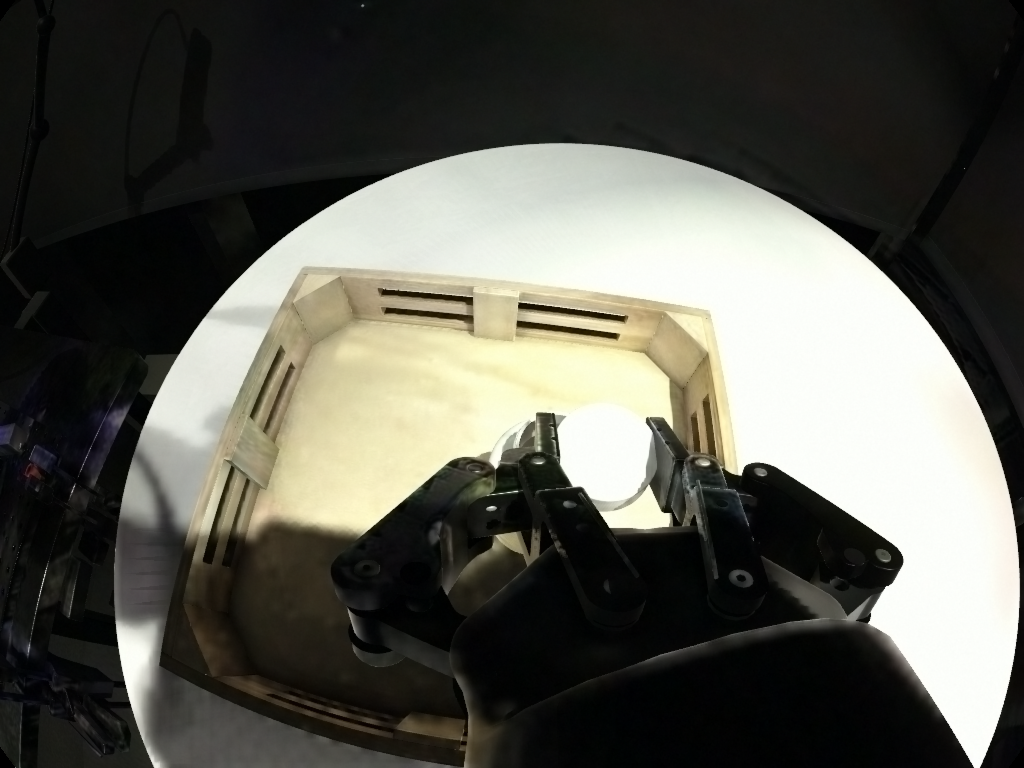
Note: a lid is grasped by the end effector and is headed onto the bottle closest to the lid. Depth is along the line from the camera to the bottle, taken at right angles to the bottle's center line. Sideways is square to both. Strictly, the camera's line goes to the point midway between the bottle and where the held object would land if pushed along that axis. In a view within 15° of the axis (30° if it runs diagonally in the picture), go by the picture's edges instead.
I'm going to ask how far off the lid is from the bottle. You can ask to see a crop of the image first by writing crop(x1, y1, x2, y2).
crop(490, 310, 800, 620)
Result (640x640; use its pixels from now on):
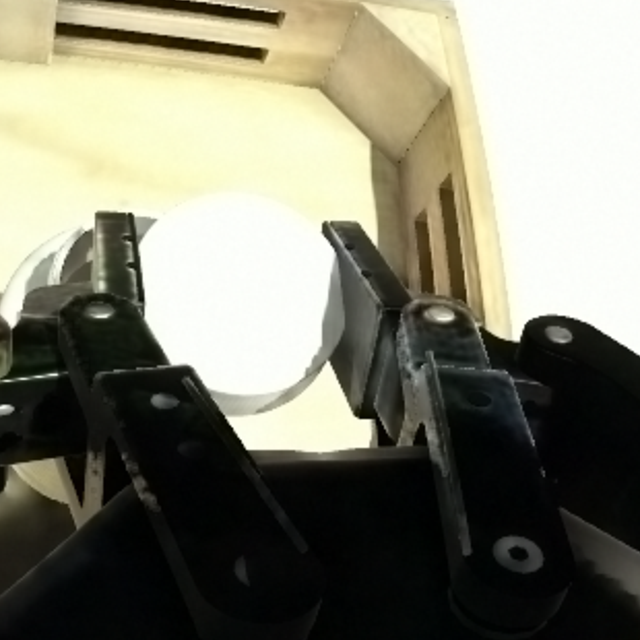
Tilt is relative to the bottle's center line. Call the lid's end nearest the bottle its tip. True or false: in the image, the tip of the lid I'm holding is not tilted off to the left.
True
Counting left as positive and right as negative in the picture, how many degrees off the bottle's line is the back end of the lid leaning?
3°
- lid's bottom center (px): [229, 314]
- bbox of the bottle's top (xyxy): [51, 206, 228, 372]
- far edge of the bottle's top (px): [176, 216]
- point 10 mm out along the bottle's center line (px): [149, 264]
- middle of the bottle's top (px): [141, 286]
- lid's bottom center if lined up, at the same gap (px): [146, 271]
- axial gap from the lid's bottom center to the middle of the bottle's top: 6.8 mm
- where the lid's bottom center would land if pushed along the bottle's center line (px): [221, 327]
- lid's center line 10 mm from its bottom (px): [239, 290]
